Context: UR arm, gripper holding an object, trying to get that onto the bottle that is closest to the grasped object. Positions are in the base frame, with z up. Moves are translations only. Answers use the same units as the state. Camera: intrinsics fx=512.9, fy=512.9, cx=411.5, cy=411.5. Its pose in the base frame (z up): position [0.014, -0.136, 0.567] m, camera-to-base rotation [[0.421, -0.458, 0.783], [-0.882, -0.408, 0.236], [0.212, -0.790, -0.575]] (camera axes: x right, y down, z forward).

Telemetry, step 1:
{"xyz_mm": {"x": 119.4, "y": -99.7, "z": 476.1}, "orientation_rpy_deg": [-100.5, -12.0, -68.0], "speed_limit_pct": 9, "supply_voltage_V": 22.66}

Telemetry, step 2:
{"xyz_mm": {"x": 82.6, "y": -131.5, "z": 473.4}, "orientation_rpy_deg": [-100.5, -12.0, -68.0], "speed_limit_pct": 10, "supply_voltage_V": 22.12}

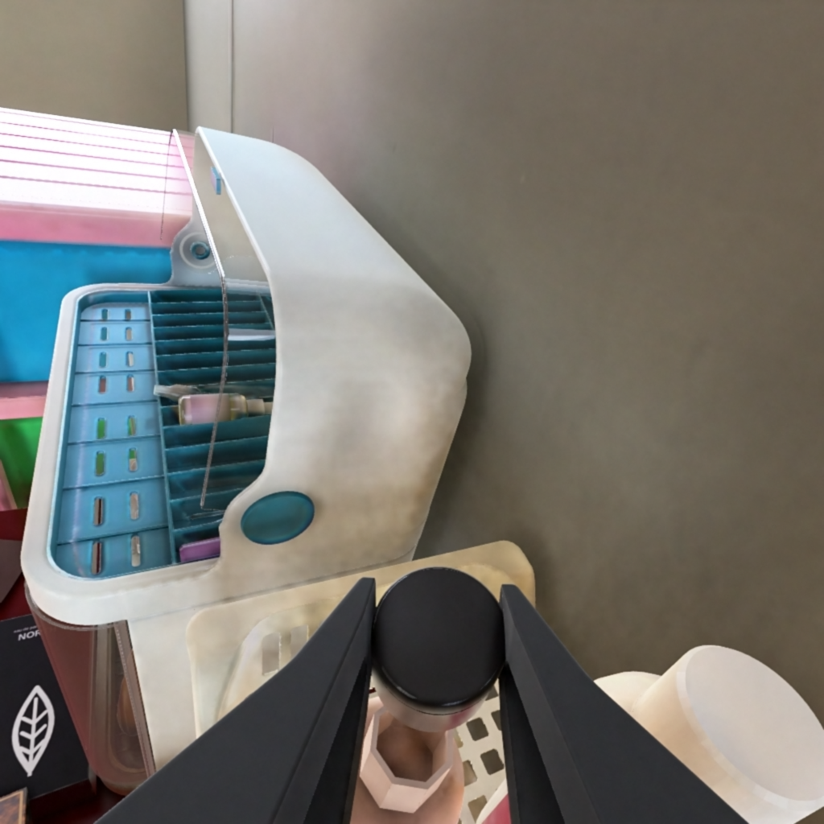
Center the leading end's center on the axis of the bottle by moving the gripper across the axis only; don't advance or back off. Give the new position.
{"x": 80.0, "y": -135.0, "z": 473.4}
